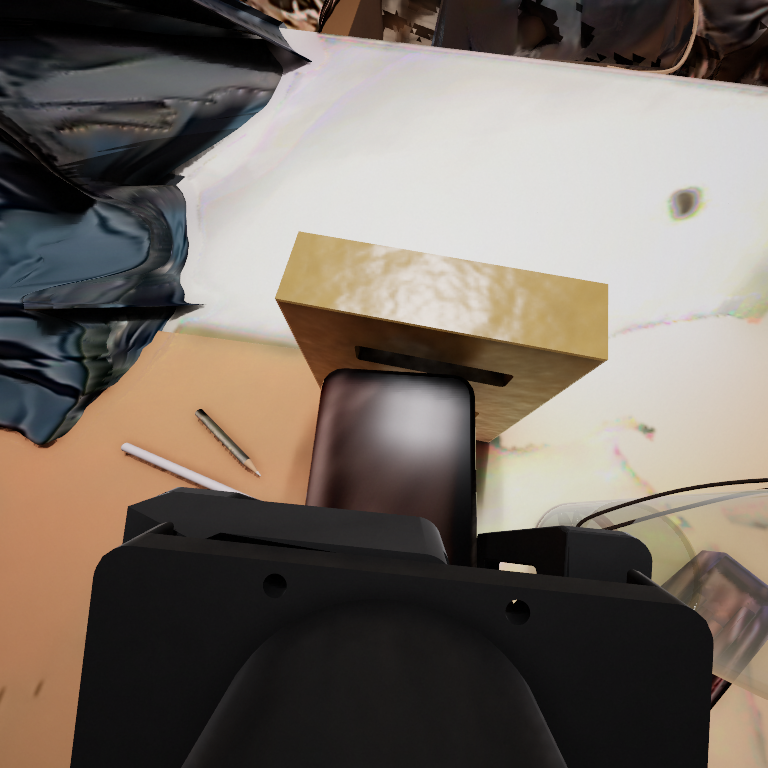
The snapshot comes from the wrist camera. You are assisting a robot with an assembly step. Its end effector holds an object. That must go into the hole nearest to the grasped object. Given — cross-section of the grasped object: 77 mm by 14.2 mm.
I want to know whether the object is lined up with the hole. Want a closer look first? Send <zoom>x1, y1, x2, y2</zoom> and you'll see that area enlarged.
<zoom>220, 230, 600, 610</zoom>
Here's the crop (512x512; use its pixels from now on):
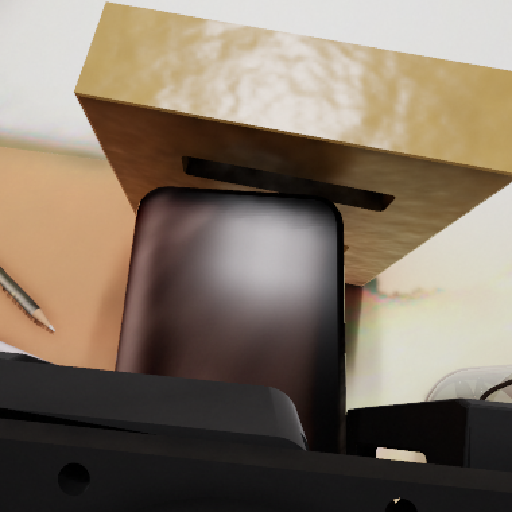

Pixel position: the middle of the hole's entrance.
[284, 184]

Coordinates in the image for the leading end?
[240, 195]

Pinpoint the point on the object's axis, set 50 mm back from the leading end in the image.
[232, 326]

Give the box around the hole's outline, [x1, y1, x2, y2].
[180, 154, 397, 212]

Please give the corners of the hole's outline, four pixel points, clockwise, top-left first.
[180, 154], [397, 196], [382, 212], [184, 174]

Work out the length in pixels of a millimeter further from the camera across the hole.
1.0

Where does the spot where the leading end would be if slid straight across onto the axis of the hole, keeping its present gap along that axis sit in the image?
[281, 200]

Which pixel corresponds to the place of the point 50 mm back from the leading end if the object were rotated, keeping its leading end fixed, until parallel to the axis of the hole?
[213, 324]

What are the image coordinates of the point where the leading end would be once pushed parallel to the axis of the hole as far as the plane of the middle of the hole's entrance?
[243, 180]

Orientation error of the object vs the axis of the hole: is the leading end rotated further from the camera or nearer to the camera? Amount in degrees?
further, 1°

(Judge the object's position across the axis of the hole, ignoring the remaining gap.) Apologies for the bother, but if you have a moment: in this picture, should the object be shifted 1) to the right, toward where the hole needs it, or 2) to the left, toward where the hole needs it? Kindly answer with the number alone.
1

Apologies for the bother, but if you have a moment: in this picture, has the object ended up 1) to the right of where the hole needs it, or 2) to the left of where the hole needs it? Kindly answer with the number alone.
2

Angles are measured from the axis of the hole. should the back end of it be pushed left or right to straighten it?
left

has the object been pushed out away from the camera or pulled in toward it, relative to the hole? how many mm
pushed out away from the camera, 3.2 mm

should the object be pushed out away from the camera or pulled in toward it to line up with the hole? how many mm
pulled in toward the camera, 3.2 mm
